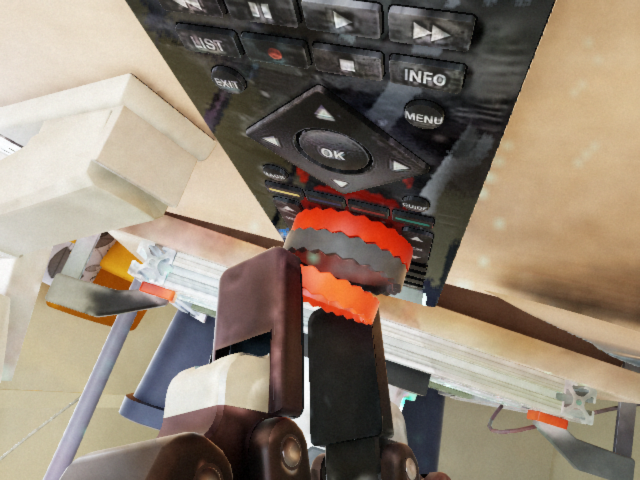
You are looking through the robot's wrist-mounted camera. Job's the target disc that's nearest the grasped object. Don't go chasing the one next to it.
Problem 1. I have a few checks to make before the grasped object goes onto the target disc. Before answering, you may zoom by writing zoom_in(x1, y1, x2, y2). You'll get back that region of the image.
zoom_in(190, 110, 440, 360)
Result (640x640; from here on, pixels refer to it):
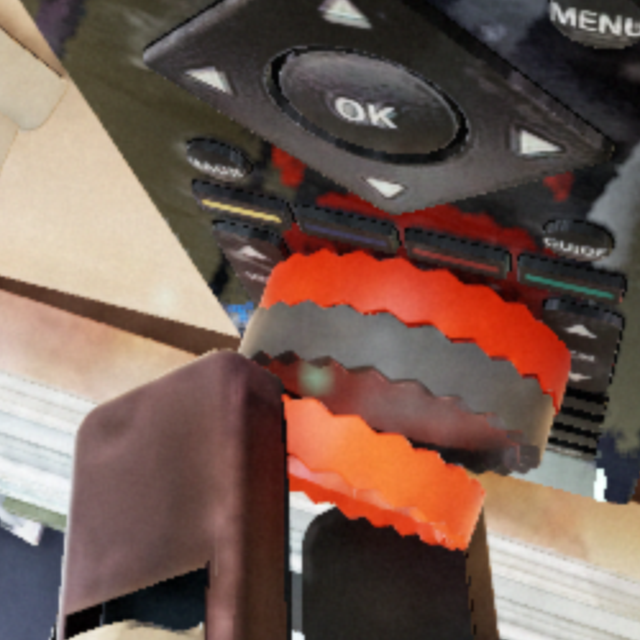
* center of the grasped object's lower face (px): (336, 432)
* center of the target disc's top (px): (383, 421)
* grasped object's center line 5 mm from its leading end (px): (318, 477)
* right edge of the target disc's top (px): (538, 471)
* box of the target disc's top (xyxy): [230, 357, 538, 477]
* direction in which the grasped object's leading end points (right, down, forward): [0.37, -0.91, 0.21]
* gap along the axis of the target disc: 2 mm
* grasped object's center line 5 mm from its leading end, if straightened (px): (322, 478)
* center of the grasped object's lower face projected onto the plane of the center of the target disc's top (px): (343, 411)
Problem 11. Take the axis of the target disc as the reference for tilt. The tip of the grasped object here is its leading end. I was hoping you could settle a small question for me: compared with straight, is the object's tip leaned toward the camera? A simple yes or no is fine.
Yes
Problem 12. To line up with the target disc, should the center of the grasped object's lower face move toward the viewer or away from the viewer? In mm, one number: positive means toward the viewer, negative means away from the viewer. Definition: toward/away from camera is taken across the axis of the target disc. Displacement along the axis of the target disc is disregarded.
1
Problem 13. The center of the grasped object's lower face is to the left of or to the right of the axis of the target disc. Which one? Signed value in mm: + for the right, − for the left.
-4
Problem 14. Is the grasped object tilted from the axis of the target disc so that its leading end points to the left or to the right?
right
